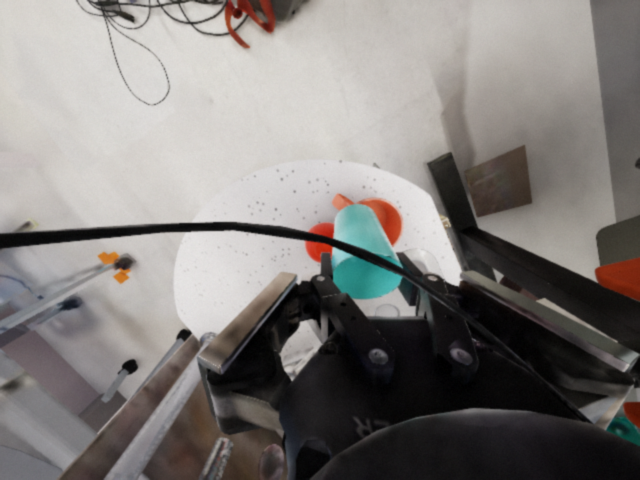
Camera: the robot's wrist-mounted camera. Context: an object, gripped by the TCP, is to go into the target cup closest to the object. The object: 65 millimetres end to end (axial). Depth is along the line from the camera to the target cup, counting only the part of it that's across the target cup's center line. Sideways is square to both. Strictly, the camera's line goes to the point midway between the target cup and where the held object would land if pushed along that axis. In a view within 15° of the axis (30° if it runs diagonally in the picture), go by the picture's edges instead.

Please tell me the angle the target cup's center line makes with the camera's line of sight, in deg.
17
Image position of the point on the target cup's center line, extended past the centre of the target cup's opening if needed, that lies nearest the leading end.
(374, 232)
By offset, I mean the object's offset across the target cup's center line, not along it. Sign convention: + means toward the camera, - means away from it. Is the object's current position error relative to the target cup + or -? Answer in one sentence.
The error is +.
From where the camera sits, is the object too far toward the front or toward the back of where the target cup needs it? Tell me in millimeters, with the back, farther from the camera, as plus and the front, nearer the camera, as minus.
-16 mm
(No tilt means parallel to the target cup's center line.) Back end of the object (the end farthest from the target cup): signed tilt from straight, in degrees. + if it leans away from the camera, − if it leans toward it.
22°
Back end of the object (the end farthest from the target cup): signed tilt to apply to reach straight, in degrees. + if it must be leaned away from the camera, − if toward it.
-22°
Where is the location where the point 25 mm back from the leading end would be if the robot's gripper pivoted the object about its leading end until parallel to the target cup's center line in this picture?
(356, 229)
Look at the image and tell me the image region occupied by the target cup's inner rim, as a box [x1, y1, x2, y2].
[344, 199, 401, 253]
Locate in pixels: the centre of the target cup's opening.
(372, 227)
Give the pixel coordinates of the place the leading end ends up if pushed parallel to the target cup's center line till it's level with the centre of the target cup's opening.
(354, 217)
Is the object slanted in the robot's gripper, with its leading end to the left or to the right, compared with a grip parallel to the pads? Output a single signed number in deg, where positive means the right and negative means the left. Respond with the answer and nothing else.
1
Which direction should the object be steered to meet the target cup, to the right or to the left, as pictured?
It should be steered to the right.
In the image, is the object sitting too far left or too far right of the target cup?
Left
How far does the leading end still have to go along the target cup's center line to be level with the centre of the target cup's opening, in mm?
Hard to tell from this far: roughly 9 to 32 mm. A closer look would settle it.
